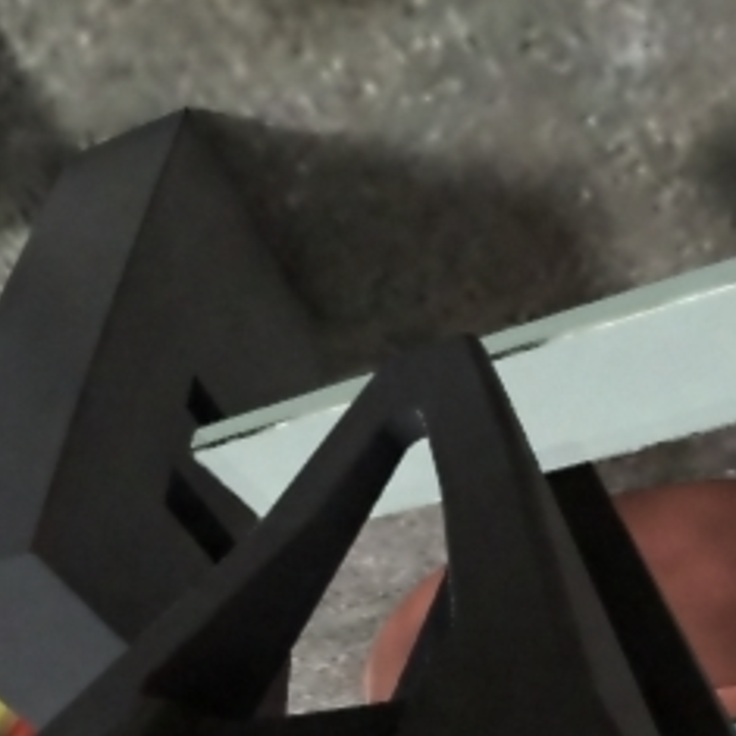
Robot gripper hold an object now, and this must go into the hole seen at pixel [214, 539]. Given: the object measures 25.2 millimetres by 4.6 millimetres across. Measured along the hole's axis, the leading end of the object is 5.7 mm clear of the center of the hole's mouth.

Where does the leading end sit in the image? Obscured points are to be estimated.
x=239, y=486
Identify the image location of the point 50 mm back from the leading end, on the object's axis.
x=515, y=409
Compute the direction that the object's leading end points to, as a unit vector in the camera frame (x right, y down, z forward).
[-0.87, 0.27, 0.41]
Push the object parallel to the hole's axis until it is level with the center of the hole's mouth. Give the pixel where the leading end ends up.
x=209, y=494
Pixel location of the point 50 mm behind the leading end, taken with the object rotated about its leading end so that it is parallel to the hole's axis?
x=534, y=406
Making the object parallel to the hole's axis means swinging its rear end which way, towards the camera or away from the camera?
Away
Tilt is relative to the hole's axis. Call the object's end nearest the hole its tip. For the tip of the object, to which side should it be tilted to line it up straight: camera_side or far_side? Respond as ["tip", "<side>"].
["tip", "camera_side"]
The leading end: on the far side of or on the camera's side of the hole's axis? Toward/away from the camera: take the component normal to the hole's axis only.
Far side
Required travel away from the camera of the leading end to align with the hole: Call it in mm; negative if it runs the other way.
-2.6
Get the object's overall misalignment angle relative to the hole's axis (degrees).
12°
